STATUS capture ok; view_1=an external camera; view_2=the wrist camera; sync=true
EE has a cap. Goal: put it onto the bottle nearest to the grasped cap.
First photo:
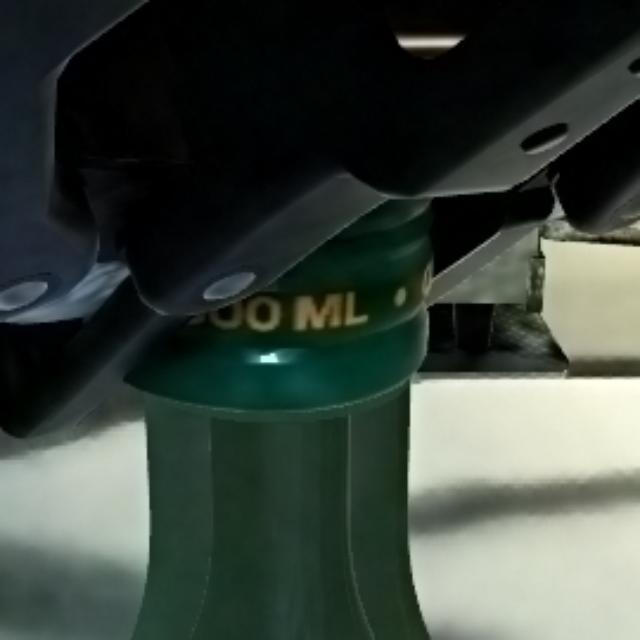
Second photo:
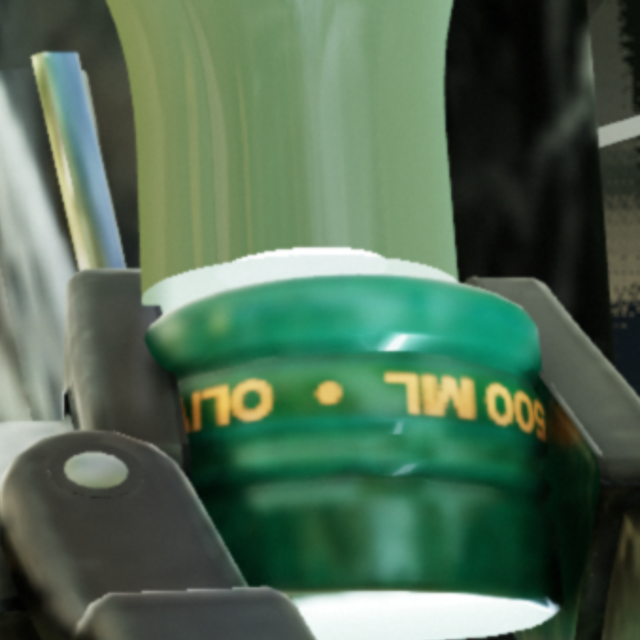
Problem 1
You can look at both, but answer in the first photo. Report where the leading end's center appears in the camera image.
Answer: (257, 353)

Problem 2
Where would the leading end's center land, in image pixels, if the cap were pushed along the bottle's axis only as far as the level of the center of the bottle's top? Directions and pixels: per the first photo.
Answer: (258, 382)

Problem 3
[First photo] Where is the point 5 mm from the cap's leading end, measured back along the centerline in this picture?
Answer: (258, 301)

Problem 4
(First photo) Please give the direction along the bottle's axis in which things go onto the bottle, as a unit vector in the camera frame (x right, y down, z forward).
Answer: [-0.01, 0.89, 0.45]

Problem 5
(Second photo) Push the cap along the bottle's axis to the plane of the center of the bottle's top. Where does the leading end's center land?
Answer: (332, 295)

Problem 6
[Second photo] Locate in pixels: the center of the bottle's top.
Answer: (297, 296)

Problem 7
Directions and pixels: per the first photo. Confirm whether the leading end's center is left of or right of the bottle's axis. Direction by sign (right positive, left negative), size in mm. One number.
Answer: -2

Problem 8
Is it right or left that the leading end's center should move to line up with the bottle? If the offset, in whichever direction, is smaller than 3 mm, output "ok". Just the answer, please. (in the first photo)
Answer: ok

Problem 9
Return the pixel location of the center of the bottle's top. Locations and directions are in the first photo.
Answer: (277, 374)

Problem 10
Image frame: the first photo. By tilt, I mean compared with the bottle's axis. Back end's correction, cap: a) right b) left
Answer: b

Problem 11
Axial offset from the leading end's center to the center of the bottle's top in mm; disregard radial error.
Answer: 3 mm

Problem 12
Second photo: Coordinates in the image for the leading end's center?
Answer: (334, 328)

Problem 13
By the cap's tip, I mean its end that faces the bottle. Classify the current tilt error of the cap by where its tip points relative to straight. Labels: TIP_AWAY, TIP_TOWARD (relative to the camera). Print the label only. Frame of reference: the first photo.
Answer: TIP_AWAY

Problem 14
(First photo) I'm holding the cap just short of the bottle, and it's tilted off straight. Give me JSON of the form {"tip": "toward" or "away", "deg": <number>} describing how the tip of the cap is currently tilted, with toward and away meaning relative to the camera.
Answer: {"tip": "away", "deg": 2}

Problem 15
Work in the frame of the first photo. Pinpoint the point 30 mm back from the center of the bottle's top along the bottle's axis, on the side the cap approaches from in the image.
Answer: (274, 45)

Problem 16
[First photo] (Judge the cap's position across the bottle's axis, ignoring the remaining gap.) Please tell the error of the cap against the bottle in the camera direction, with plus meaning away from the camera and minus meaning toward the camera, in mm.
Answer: -2 mm

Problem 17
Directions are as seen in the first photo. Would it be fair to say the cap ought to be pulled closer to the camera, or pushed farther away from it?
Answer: pushed
